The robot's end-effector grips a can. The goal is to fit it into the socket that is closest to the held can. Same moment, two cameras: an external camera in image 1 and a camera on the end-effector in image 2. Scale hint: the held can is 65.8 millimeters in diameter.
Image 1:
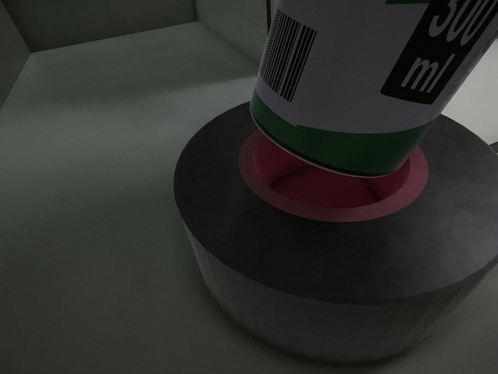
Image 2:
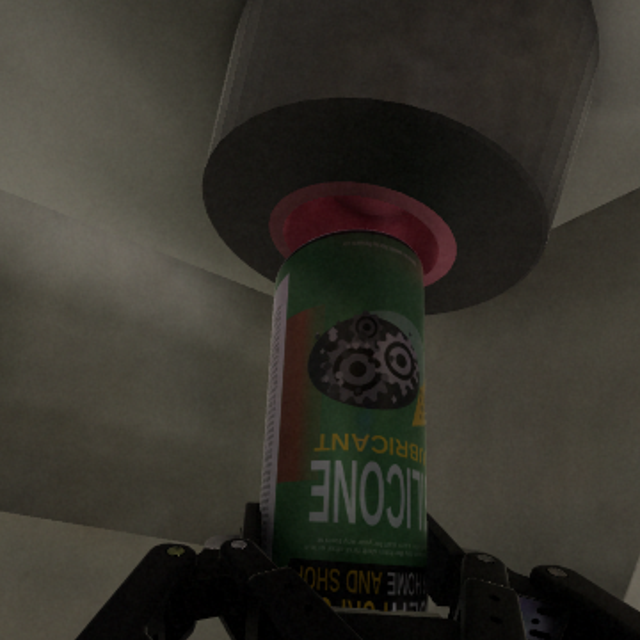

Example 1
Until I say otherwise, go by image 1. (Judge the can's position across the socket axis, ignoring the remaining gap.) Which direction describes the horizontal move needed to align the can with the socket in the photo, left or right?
Right

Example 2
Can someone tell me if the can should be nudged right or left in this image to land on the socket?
It should be nudged right.

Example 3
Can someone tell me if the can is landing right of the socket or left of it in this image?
It's landing left of it.

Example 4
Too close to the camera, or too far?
Too close.

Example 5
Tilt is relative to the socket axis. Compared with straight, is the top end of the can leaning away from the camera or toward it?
Away

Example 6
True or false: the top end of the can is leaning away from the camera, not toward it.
True

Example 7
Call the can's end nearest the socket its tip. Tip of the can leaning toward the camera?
Yes

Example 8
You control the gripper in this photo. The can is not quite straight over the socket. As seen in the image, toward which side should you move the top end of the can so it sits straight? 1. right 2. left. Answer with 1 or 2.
2

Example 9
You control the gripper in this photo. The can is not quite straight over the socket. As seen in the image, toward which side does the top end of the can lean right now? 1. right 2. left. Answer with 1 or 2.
1

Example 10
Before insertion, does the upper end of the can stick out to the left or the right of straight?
right
